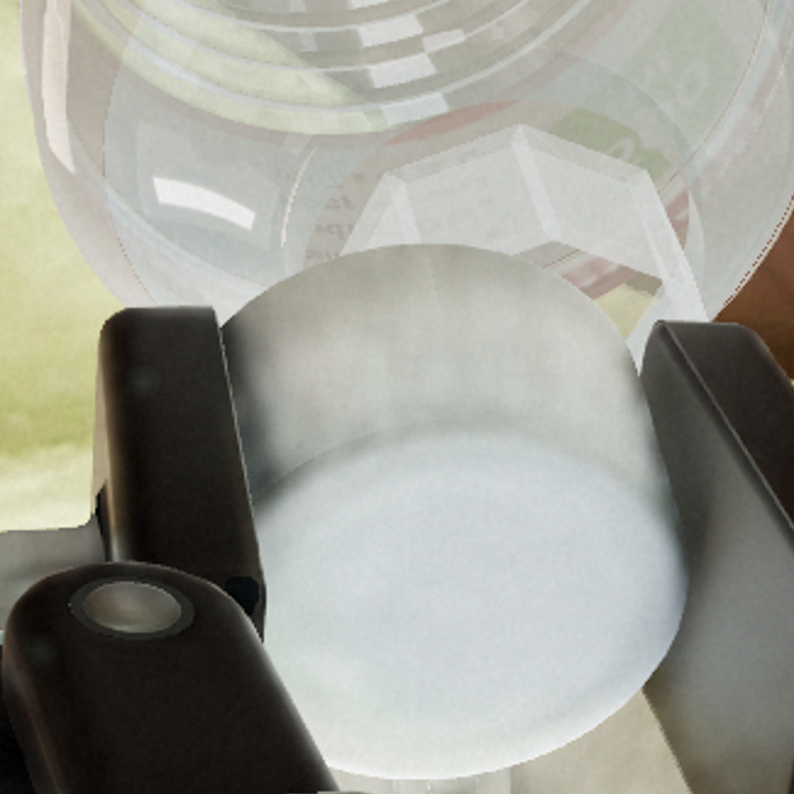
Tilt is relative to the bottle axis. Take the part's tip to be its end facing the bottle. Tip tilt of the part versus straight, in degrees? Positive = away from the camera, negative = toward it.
-5°
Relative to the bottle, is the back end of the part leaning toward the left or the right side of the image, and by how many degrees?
Toward the left side, 2 degrees
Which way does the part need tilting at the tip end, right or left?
Left
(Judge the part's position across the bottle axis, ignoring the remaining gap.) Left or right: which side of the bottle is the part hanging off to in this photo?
left
